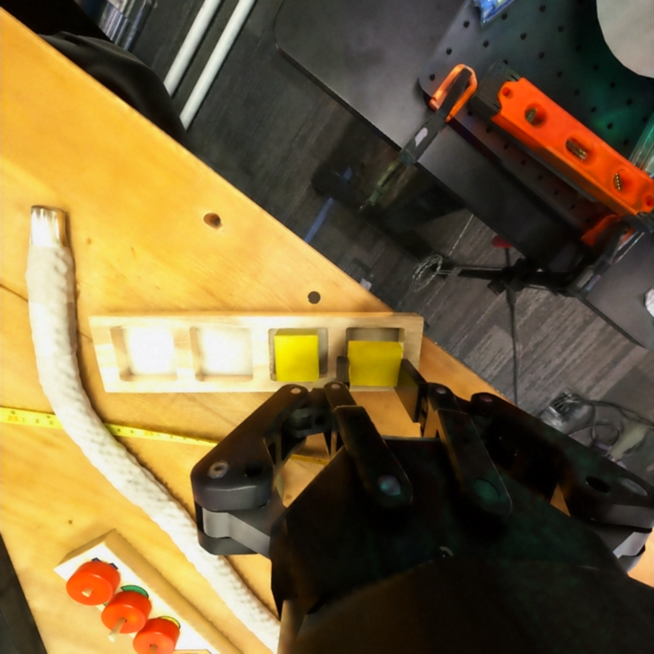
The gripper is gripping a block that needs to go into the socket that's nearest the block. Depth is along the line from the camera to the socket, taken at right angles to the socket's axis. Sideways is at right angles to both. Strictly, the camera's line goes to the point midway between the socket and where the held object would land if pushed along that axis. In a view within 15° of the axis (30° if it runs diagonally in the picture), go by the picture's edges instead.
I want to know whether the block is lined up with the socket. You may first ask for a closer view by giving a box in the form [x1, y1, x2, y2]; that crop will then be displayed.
[330, 280, 460, 410]
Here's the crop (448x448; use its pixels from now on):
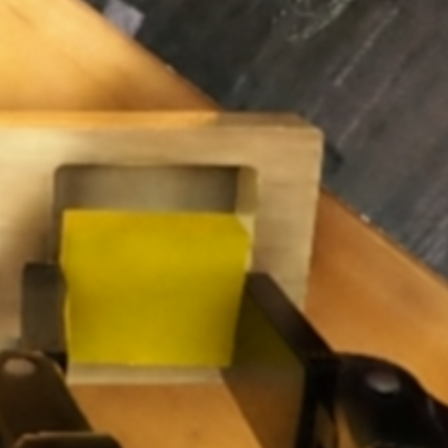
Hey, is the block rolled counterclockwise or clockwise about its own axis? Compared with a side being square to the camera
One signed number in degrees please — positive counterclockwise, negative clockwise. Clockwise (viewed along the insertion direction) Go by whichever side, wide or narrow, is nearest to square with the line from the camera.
-22
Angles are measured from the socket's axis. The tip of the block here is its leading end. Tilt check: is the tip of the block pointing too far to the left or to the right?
right
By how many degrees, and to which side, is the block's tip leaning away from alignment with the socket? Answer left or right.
3 degrees, right
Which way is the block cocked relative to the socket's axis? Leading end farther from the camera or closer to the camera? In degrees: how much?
2 degrees closer
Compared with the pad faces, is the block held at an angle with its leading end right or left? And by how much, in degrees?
0 degrees
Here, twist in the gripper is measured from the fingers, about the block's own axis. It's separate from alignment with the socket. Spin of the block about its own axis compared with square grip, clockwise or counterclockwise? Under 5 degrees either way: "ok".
ok
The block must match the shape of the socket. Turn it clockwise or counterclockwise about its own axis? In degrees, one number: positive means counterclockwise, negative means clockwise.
1
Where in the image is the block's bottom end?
(143, 275)
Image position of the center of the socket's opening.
(150, 258)
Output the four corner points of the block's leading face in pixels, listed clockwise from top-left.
(61, 208), (236, 213), (221, 339), (54, 334)
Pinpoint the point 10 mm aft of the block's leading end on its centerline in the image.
(151, 299)
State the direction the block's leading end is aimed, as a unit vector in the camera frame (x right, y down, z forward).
[0.01, -0.31, 0.95]
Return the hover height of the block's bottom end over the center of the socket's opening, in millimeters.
6
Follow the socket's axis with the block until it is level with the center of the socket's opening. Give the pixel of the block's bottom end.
(137, 264)
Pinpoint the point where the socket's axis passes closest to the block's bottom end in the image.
(156, 269)
